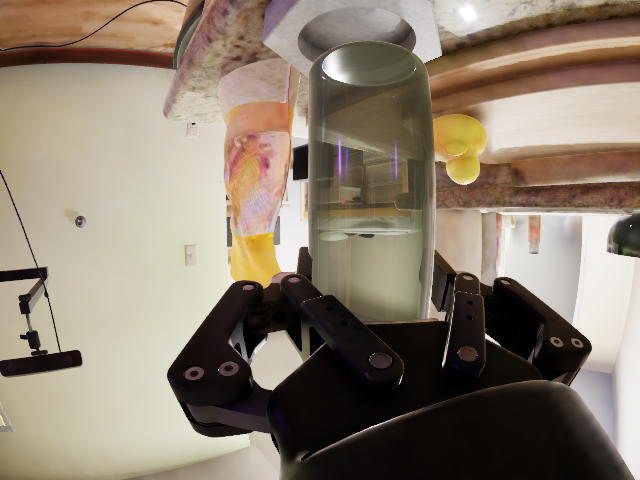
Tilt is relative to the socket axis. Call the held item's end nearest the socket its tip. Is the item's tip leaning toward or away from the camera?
It's leaning toward the camera.
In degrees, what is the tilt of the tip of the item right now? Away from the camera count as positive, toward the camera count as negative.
-2°
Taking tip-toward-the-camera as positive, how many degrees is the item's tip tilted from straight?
2 degrees
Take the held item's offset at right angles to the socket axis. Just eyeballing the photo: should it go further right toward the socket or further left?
It should go further left.
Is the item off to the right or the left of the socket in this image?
The right
